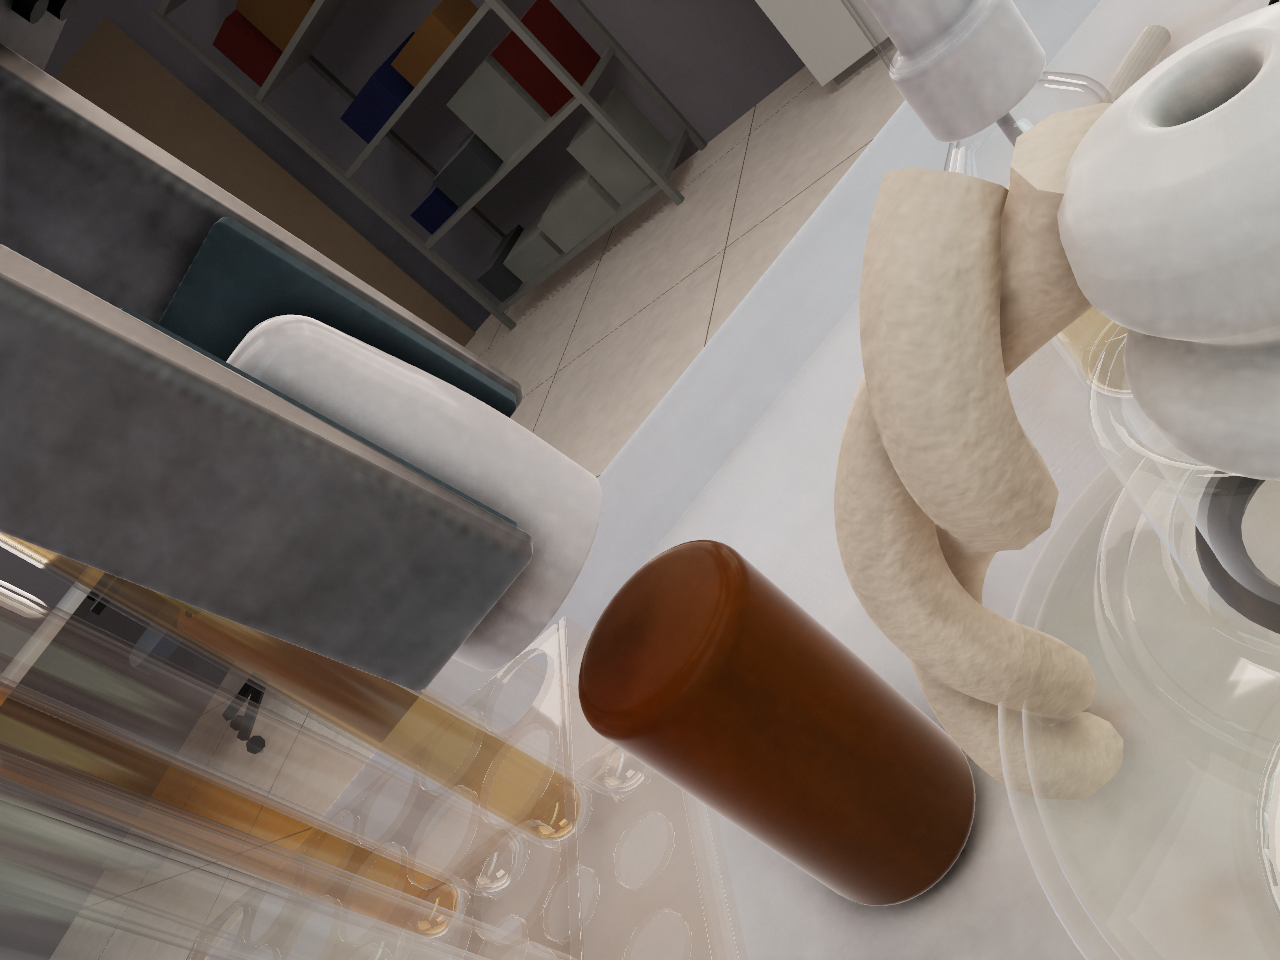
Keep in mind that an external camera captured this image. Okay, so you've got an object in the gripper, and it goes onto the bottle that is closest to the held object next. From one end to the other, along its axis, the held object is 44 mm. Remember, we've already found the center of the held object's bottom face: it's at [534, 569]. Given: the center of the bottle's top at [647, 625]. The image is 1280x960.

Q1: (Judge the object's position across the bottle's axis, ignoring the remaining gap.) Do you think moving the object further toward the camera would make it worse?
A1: No
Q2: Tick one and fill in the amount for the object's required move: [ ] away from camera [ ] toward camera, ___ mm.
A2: Toward camera, 2.0 mm
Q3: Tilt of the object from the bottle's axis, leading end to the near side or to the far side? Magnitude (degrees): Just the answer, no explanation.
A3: 3.0° to the near side
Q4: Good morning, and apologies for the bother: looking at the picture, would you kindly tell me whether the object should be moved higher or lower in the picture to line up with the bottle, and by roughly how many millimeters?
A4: Higher, by 3.0 mm
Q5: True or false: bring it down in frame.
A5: False
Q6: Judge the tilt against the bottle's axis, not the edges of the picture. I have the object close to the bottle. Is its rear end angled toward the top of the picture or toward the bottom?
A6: Bottom
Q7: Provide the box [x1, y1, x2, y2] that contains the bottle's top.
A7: [573, 537, 730, 724]
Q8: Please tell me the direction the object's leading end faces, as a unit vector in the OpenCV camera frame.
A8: [0.77, 0.51, 0.38]
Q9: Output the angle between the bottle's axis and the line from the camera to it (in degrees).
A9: 58.9
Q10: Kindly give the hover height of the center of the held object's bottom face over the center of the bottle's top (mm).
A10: 18.0
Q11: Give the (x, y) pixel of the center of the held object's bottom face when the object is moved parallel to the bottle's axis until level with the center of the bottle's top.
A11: [629, 638]
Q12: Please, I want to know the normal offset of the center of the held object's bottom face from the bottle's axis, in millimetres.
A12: 3.6
